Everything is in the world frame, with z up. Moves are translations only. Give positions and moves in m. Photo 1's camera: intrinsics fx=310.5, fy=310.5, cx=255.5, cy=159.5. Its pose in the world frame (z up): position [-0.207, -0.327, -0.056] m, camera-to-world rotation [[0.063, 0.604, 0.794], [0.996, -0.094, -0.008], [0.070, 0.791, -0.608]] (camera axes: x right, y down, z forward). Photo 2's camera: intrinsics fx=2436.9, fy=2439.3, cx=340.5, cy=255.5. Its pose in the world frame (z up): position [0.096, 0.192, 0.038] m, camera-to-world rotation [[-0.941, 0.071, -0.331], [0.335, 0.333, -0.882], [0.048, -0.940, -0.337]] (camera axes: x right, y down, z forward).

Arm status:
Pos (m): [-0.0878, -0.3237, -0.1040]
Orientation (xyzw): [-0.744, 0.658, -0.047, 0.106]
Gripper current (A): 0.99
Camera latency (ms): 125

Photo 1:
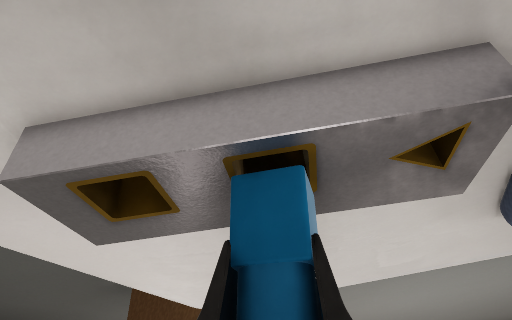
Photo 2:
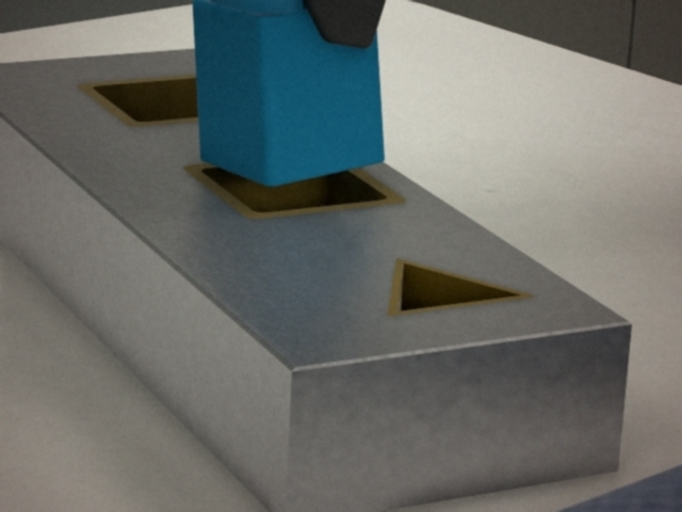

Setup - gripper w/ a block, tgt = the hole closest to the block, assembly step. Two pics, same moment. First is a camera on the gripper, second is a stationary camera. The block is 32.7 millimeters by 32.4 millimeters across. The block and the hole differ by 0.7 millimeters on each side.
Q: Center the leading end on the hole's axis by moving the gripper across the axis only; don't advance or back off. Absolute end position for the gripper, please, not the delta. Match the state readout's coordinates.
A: [-0.0883, -0.3236, -0.1040]
